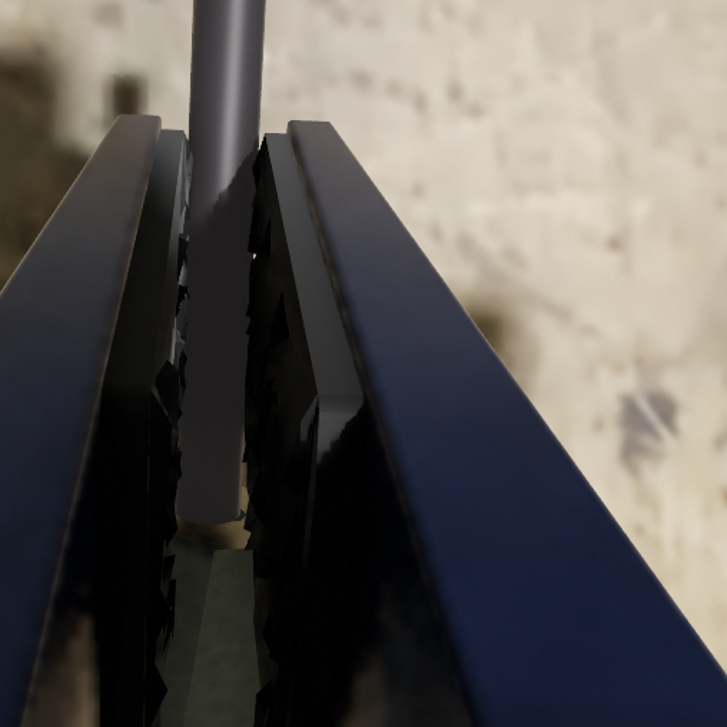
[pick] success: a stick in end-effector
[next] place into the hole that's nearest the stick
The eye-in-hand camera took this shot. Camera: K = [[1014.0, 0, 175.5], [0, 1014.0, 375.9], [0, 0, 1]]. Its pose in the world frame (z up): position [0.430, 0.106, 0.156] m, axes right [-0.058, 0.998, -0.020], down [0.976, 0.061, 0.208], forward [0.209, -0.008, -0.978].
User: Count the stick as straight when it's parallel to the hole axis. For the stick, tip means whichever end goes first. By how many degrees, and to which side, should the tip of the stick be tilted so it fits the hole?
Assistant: 7° to the left
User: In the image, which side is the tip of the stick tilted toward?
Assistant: Right
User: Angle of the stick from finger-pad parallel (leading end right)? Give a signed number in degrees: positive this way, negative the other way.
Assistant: 0
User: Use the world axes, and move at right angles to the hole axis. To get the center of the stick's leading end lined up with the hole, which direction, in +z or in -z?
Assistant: -z
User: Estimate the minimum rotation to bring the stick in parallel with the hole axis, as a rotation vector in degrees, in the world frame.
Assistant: [0, 0, -7]
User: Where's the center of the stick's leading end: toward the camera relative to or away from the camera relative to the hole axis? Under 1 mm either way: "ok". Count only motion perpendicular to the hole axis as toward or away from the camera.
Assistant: Toward
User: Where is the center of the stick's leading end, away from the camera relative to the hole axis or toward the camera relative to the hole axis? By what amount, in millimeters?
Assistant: Toward, 4.5 mm
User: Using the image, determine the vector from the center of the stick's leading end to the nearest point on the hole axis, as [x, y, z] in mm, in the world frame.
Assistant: [0.1, 0.7, -4.5]
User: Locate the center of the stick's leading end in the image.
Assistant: (207, 513)
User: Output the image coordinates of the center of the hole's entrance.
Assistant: (212, 509)
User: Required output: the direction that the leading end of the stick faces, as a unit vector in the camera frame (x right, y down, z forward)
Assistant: [-0.03, 0.98, 0.21]
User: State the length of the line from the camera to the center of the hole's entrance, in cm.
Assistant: 9.8 cm
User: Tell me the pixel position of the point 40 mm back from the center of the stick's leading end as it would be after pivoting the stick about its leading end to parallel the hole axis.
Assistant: (287, 62)
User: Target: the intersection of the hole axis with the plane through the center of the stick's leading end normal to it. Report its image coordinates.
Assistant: (214, 498)
